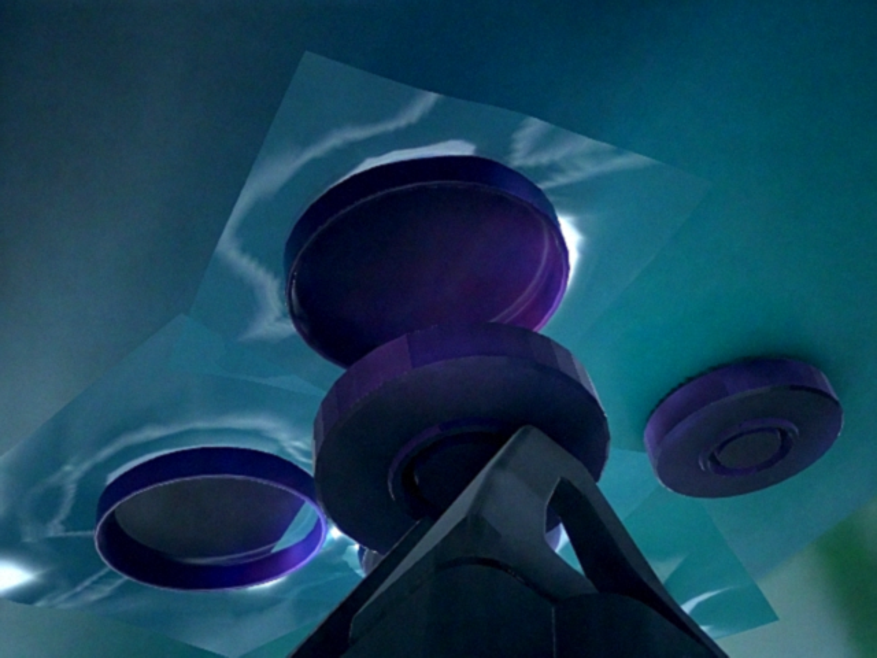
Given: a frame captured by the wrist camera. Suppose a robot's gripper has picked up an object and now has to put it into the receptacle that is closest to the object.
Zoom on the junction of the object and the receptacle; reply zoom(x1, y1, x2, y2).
zoom(180, 140, 650, 610)
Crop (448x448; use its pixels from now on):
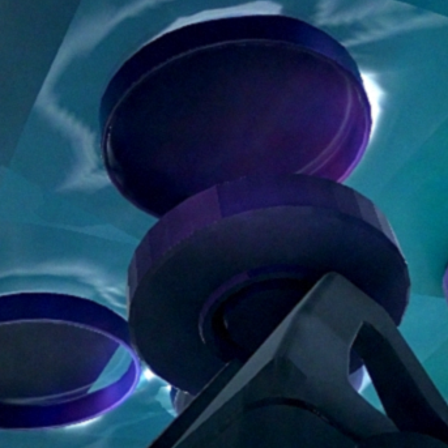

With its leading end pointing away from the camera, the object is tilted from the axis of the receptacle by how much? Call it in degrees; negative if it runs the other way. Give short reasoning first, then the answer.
If it were straight, the object would be seen about 55° from end-on
It's seen about 46° from end-on
Its tail end leans 55 - 46 = 9° closer to the camera, so its leading end points farther from the camera
Final answer: 9

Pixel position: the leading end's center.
[262, 272]

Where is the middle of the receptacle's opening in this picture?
[238, 144]

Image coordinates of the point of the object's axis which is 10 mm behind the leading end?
[270, 309]

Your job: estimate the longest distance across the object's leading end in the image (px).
269

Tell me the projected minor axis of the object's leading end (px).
187

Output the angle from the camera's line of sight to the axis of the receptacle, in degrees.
47

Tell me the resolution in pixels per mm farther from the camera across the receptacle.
3.0

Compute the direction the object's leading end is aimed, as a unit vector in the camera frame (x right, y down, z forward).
[-0.15, -0.64, 0.76]

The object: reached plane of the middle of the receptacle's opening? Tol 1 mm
No

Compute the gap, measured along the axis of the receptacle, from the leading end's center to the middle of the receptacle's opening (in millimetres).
35.8

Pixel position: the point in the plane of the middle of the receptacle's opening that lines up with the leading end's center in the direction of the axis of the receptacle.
[238, 144]

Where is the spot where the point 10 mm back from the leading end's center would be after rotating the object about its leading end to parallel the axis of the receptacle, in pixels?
[270, 314]
